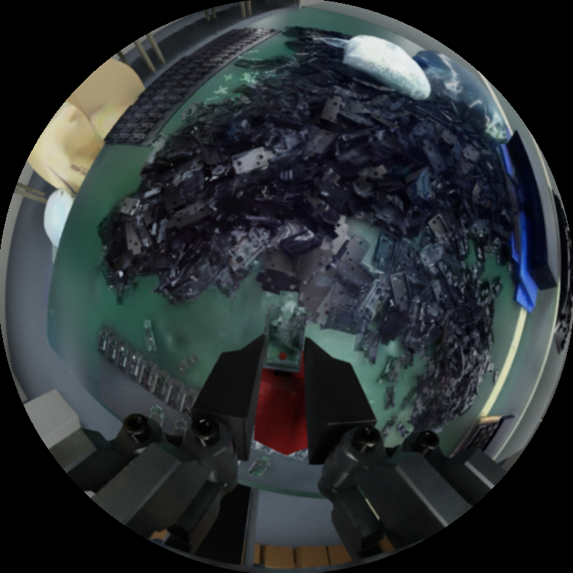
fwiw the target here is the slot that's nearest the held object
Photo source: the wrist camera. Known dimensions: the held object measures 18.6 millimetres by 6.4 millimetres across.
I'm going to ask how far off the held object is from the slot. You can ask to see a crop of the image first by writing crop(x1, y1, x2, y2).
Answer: crop(220, 270, 360, 410)
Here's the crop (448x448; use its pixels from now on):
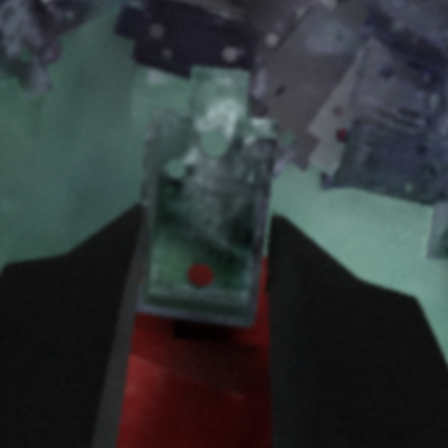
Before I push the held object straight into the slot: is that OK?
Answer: Not yet. Turn the held object 9 degrees counterclockwise, as seen from its back end. Move the held object 7 mm right and 4 mm away from the camera. Then guide it straight in.
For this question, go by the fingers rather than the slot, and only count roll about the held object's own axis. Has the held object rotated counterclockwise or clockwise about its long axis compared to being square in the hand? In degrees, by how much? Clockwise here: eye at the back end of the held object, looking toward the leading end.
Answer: 8 degrees clockwise
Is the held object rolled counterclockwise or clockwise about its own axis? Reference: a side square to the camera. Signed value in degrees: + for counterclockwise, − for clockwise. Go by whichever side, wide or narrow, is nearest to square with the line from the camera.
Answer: -6
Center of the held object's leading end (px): (195, 312)
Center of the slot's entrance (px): (235, 332)
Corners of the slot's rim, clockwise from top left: (173, 317), (292, 326), (299, 346), (172, 338)
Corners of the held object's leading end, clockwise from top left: (141, 295), (256, 312), (253, 328), (131, 311)
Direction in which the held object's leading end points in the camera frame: [-0.10, 1.00, 0.02]
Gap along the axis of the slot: 5 mm
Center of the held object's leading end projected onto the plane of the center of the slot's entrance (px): (192, 338)
